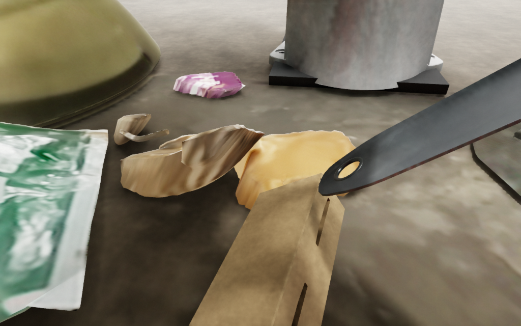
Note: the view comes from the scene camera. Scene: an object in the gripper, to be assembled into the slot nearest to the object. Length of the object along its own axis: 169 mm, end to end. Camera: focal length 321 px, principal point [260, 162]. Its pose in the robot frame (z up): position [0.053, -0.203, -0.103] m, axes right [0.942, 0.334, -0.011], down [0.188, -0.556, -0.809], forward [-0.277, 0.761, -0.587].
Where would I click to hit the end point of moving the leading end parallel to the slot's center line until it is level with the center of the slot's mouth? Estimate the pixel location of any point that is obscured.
[306, 188]
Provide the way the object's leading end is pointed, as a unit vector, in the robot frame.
[-0.73, -0.01, -0.68]
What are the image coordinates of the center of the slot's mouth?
[323, 219]
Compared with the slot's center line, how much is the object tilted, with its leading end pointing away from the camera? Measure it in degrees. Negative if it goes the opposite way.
4
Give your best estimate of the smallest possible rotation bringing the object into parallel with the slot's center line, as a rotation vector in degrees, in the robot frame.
[0, 9, -1]
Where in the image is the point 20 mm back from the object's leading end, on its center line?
[375, 157]
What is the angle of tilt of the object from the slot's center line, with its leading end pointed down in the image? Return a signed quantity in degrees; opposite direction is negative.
7
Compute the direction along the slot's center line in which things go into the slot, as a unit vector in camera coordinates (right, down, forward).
[-0.77, 0.31, 0.56]
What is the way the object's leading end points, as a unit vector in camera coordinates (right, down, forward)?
[-0.68, 0.42, 0.59]
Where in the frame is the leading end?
[320, 184]
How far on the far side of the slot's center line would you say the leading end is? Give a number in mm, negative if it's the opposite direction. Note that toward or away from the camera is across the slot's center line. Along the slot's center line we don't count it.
-5.3
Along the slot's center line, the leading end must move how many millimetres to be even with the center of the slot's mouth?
5.3 mm
